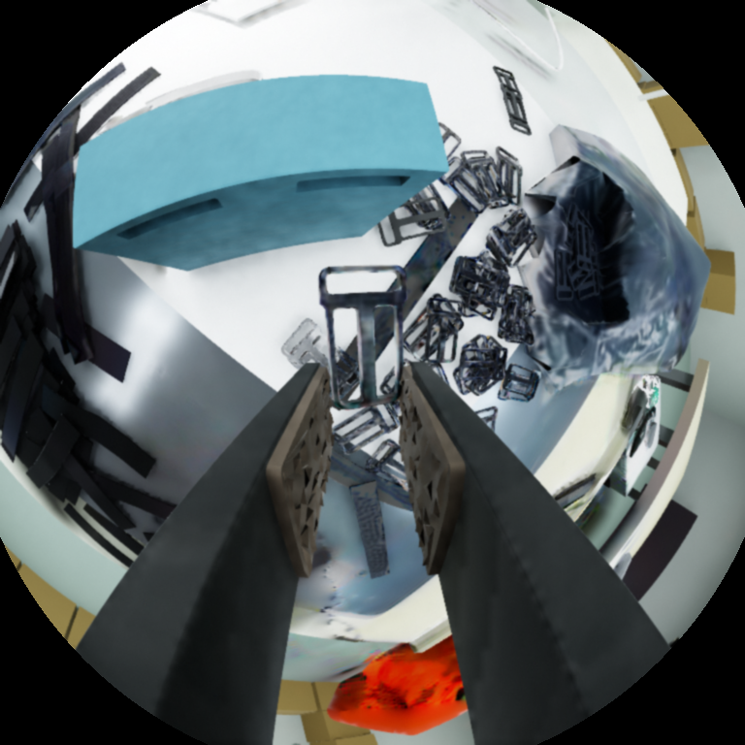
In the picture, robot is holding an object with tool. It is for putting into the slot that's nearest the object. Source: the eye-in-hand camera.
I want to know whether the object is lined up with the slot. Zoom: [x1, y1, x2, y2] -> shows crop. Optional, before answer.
[150, 80, 530, 460]
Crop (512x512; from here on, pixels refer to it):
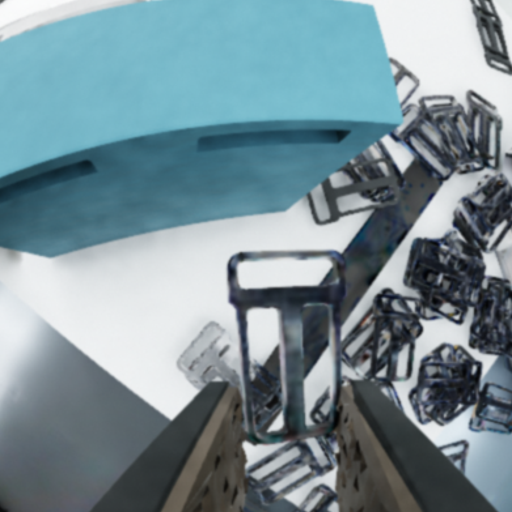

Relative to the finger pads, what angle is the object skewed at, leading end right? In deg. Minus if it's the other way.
-2

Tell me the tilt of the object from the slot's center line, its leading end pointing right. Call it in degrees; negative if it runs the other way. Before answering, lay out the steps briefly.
Leading end at (287, 250)
30 mm back along its center line: (295, 410)
If it were straight, that would be at (310, 408)
The difference has a component of 15.2 px left
At about 5.21 px/mm, that's 15.2 / 5.21 = 2.9 mm
Its rear end leans asin(2.9 / 30) = 6° that way, so its leading end points right
Final answer: 6

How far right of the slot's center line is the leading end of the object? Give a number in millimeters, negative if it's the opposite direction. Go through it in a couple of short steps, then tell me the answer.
Leading end at (287, 250), slot at (274, 137)
Gap along the axis ≈ 20.5 mm
Pushed straight in, it lands at (271, 144)
Its miss has a component of 4.5 px left
Scale that way ≈ 5.71 px/mm
Offset = 4.5 / 5.71 = 0.8 mm
Final answer: -0.8

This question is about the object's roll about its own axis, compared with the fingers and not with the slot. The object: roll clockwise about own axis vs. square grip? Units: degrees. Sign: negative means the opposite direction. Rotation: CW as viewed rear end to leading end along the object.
17

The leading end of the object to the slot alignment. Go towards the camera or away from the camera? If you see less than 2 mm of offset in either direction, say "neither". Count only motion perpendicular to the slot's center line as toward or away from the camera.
Towards

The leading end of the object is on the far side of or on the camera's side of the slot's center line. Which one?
Far side
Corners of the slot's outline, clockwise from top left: (197, 137), (353, 130), (338, 143), (196, 152)
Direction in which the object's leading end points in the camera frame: [-0.04, -0.95, -0.29]
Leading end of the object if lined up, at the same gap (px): (291, 248)
